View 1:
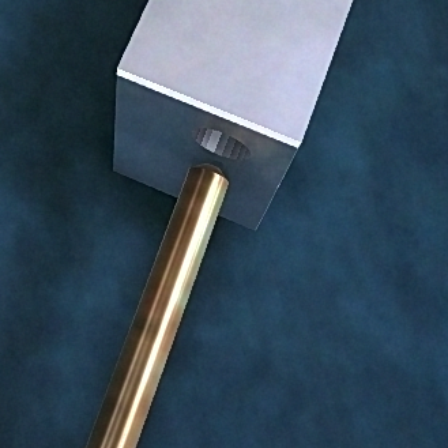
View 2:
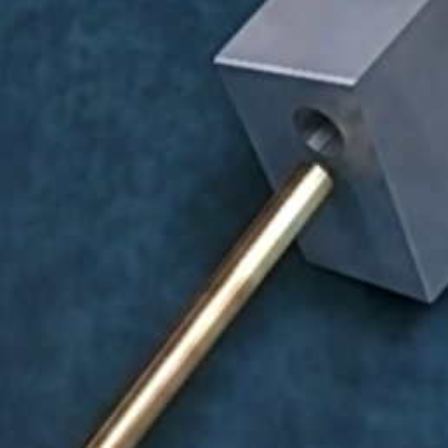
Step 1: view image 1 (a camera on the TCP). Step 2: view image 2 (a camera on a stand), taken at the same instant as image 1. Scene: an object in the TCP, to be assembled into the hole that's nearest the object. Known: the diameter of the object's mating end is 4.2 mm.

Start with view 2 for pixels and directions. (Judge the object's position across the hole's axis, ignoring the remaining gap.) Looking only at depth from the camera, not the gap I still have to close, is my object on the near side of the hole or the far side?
It's on the far side.
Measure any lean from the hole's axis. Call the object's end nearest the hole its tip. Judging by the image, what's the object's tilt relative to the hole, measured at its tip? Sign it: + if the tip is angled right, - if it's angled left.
-4°
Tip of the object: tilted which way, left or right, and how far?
4° to the left
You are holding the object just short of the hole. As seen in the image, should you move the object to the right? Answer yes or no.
No
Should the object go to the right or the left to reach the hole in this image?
The left
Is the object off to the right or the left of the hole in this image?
The right
